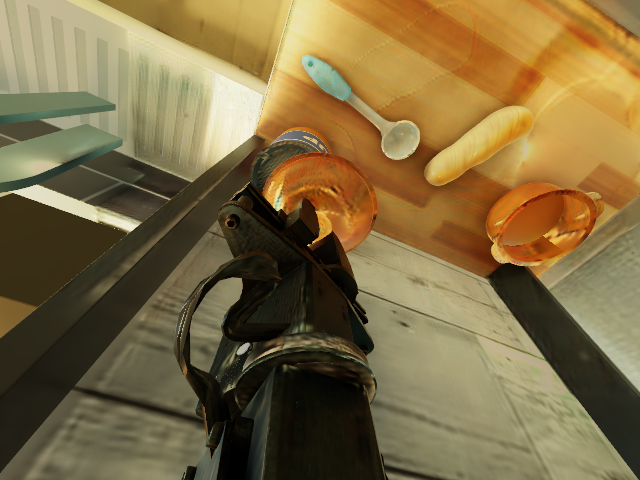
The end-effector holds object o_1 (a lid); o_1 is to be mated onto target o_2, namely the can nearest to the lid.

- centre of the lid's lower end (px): [318, 211]
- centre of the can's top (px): [290, 185]
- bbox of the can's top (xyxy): [249, 141, 332, 222]
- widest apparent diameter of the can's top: 86 px
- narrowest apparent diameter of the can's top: 79 px
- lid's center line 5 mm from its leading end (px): [317, 214]
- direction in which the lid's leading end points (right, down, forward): [0.08, -0.54, 0.84]
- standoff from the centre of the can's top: 25.6 mm
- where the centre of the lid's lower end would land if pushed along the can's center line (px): [320, 197]
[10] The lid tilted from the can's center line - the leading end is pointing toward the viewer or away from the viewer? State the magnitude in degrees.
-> toward, 1°
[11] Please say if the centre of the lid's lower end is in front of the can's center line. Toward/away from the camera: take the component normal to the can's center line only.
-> no
